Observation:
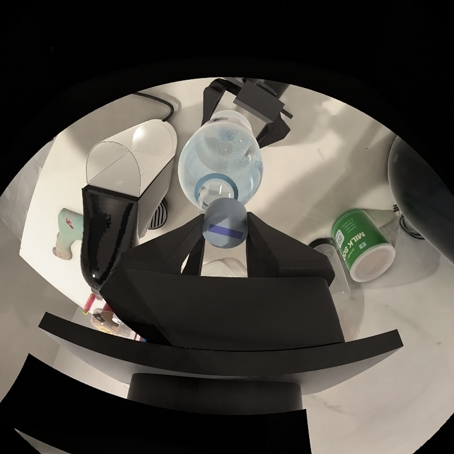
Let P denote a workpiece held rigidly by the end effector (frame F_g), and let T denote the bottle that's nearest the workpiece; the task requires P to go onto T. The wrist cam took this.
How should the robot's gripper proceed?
Shift the workpiece 0.0089 m left and 0.0039 m to the near side. Then guide it straight on.
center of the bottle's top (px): x=213, y=207
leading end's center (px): x=226, y=216
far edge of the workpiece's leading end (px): x=223, y=233
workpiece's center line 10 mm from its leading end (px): x=225, y=225
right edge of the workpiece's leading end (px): x=247, y=219
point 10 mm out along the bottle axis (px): x=212, y=216
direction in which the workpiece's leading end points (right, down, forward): [0.04, -0.58, 0.81]
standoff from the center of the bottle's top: 0.0029 m
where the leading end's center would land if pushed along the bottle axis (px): x=226, y=214
